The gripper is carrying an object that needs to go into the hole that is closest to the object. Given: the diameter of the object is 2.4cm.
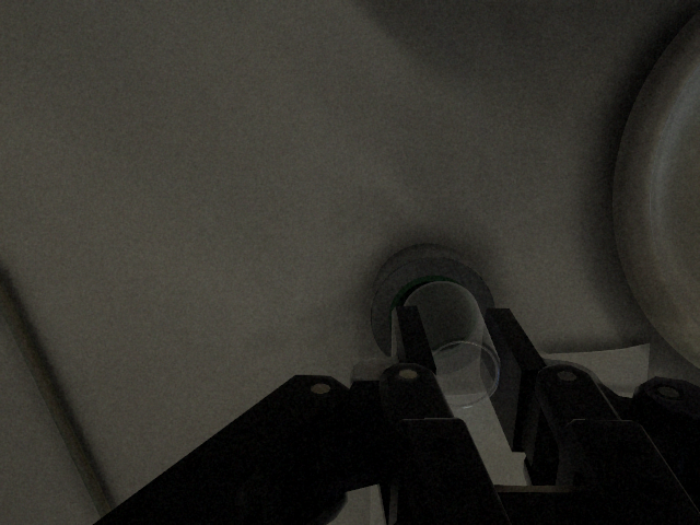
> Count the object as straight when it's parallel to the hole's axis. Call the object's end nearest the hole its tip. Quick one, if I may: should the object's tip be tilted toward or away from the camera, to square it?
Away
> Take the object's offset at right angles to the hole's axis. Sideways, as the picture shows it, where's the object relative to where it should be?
Too far right
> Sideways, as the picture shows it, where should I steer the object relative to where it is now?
Further left
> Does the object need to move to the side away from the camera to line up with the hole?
Yes
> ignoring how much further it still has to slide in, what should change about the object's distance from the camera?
make it farther
